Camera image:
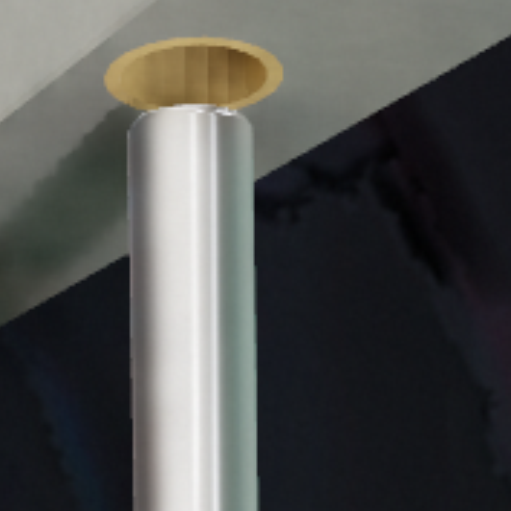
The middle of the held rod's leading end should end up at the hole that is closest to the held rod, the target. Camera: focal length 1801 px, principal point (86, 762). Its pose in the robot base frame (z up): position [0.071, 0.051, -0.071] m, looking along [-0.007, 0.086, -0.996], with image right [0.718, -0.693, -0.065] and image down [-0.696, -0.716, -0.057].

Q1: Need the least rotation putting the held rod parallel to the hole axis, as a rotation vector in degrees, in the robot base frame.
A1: [-5, 5, 0]
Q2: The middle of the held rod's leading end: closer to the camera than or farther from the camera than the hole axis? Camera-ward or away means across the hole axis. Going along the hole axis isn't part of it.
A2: Farther
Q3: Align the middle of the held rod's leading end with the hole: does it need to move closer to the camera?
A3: Yes
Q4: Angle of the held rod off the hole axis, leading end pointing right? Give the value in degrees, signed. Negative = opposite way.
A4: 0
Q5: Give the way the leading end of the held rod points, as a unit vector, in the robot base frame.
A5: [0.68, 0.72, 0.12]
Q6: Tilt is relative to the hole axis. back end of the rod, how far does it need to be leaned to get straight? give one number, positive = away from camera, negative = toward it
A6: -7°
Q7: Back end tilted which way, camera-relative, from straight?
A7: Away from the camera.
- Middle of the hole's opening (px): (193, 78)
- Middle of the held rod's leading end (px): (189, 119)
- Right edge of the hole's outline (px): (268, 75)
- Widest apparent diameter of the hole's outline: 147 px
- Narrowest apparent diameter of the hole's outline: 64 px
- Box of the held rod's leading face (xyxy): [127, 100, 252, 137]
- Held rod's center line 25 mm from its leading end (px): (194, 437)
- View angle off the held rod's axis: 74°
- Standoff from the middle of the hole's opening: 1.8 mm
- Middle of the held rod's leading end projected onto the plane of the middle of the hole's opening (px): (189, 97)
